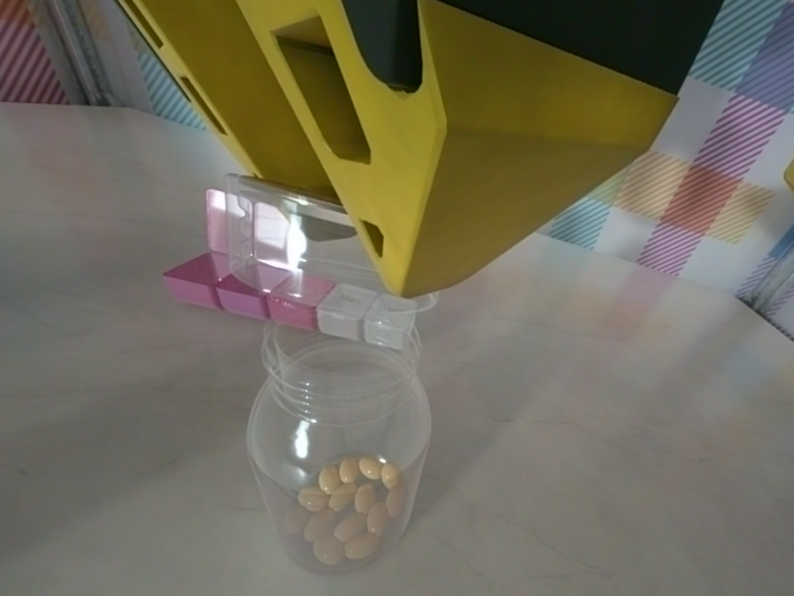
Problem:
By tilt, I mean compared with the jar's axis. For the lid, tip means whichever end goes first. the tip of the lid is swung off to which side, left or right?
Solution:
left

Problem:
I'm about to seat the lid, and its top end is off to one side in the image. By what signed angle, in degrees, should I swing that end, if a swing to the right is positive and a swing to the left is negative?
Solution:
-5°

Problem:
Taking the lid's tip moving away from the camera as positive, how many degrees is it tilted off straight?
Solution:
-14°

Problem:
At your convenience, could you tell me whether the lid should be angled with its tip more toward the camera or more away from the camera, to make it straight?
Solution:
Away
